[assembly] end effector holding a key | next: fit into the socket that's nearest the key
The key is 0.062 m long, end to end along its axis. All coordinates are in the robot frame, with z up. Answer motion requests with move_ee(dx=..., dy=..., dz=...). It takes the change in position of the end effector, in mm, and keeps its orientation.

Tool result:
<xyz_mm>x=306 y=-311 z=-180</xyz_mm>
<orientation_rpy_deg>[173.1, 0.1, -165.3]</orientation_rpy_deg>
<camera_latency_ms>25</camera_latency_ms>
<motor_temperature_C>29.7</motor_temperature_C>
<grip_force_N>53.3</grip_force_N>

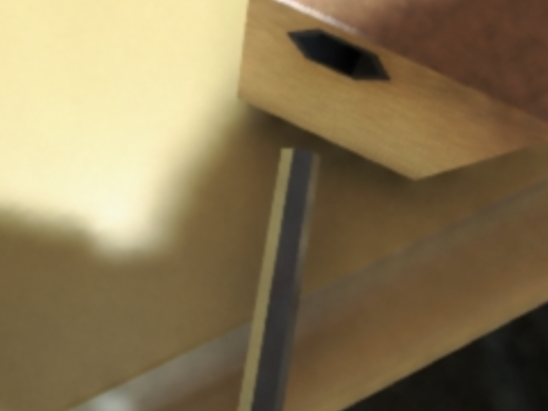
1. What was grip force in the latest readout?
53.3 N
